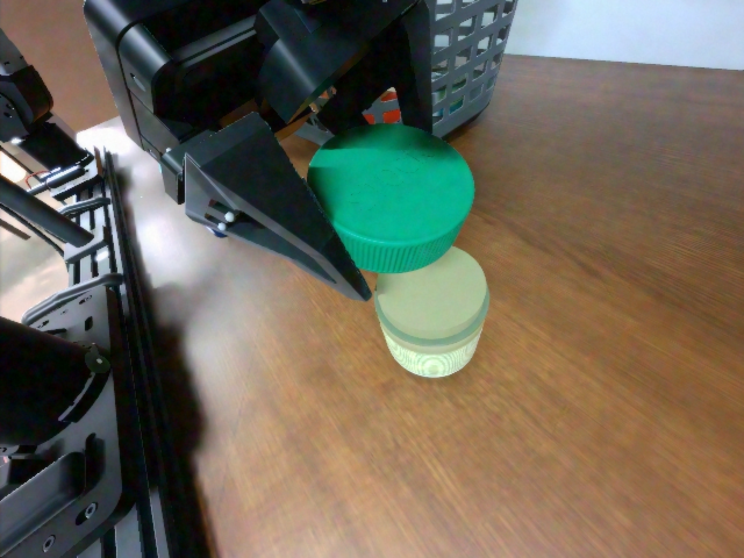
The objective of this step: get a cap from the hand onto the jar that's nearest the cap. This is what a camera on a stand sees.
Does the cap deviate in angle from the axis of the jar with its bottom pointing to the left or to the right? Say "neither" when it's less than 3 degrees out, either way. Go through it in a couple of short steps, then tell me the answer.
Bottom at [386, 209]
20 mm back along its center line: [391, 174]
If it were straight, that would be at [379, 169]
The difference has a component of 11.6 px to the right
At about 2.54 px/mm, that's 11.6 / 2.54 = 4.6 mm
Its top leans asin(4.6 / 20) = 13° that way, so its bottom points to the left
So: Left

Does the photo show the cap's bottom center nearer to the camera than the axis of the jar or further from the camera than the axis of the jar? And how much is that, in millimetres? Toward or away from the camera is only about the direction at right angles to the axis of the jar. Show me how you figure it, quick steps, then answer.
Bottom at [386, 209], jar at [428, 281]
Gap along the axis ≈ 44.0 mm
Pushed straight on, it lands at [397, 268]
Its miss has a component of 15.8 px further from the camera
Scale that way ≈ 1.39 px/mm
Offset = 15.8 / 1.39 = 11.4 mm
So: Further, 11.4 mm

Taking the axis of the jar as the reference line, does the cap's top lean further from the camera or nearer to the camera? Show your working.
If it were straight, the cap would be seen about 52° from end-on
It's seen about 42° from end-on
Its top leans 52 - 42 = 10° nearer to the camera, so its bottom points further from the camera
So: Nearer

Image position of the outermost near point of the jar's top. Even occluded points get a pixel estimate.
[436, 331]

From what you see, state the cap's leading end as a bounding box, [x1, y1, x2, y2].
[312, 159, 459, 274]

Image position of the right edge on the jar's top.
[485, 275]

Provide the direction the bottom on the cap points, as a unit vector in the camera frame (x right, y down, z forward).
[-0.04, 0.45, 0.89]

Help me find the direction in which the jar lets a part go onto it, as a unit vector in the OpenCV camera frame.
[0.19, 0.59, 0.79]

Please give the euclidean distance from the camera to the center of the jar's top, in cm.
14.8 cm

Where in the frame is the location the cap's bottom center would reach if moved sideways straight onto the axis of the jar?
[427, 220]
